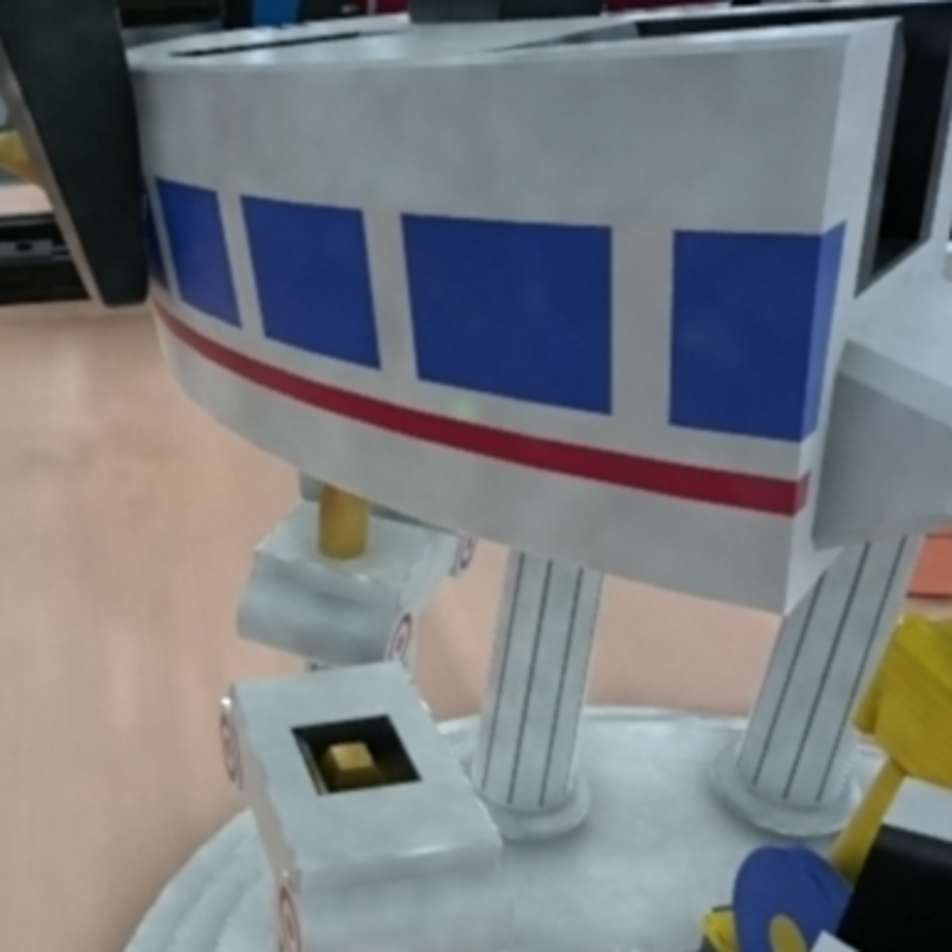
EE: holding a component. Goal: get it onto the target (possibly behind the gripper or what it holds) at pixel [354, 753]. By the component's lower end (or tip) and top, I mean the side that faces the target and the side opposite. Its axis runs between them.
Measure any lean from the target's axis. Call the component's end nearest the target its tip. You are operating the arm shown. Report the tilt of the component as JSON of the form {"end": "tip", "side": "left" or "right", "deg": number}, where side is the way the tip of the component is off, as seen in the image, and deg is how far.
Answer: {"end": "tip", "side": "right", "deg": 4}

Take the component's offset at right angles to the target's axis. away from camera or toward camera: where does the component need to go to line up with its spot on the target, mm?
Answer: away from camera, 2 mm

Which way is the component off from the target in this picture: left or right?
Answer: right

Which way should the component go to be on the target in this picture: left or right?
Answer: left

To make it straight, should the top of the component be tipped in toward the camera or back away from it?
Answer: It should be tipped 8 degrees in toward the camera.
